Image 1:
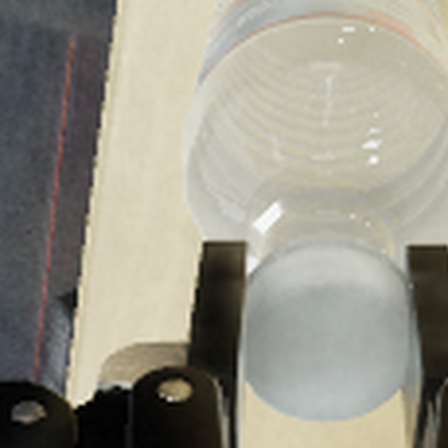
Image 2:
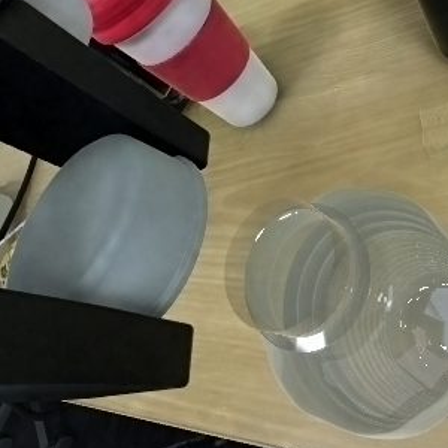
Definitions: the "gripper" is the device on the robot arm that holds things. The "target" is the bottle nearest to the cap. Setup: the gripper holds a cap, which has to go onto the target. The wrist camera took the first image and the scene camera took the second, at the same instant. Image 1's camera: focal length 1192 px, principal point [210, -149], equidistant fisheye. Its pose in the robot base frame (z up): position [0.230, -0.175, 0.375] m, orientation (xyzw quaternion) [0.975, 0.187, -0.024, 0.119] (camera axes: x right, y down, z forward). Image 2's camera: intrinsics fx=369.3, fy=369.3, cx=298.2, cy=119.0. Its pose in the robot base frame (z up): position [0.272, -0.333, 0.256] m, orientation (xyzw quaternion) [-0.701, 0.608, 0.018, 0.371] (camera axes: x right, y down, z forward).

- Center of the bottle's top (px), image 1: [325, 268]
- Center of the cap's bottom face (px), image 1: [326, 315]
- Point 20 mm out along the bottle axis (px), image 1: [324, 329]
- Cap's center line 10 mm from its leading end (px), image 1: [326, 348]
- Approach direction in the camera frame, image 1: [0.09, -0.22, 0.97]
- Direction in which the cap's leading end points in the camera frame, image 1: [0.08, -0.16, 0.98]
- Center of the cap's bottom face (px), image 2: [140, 240]
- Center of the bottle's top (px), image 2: [293, 267]
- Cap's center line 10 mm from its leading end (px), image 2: [82, 221]
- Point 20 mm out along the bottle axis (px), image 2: [237, 242]
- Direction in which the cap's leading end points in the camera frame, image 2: [0.53, 0.49, 0.69]
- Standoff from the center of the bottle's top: 31.0 mm
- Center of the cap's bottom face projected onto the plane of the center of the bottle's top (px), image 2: [250, 276]
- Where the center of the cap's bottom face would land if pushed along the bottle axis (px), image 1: [327, 218]

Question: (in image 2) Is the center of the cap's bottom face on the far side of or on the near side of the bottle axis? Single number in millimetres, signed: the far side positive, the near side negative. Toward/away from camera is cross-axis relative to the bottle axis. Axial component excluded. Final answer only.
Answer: 9.8

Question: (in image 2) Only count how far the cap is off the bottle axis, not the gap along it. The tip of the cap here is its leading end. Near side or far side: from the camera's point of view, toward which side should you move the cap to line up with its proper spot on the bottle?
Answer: Near side

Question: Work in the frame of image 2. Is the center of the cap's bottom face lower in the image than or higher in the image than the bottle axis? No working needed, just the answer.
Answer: Lower

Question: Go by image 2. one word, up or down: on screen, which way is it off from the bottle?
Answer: down

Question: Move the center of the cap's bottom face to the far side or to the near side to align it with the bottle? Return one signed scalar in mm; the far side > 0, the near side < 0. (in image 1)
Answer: 10.9
